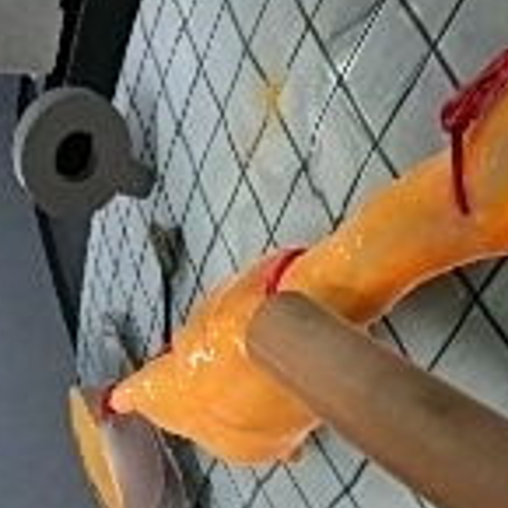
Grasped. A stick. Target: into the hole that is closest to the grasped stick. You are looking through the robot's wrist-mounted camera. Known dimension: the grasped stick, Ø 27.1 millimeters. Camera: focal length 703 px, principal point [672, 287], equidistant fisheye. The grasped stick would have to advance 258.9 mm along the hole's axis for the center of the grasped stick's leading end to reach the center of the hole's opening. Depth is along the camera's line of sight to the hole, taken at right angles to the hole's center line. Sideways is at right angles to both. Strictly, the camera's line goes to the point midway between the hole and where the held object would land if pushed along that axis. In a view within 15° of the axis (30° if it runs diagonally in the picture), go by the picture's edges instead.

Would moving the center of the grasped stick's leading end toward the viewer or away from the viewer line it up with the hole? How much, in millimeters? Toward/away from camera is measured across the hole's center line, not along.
Hard to tell from this view: somewhere between 0.0 mm and 10.0 mm away. A closer look or another angle would help.
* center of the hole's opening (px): [77, 157]
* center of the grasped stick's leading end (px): [280, 331]
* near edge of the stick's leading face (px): [252, 309]
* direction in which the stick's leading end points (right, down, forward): [-0.86, -0.34, 0.39]
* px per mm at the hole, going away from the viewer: 1.5
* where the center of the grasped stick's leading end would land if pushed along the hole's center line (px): [75, 155]
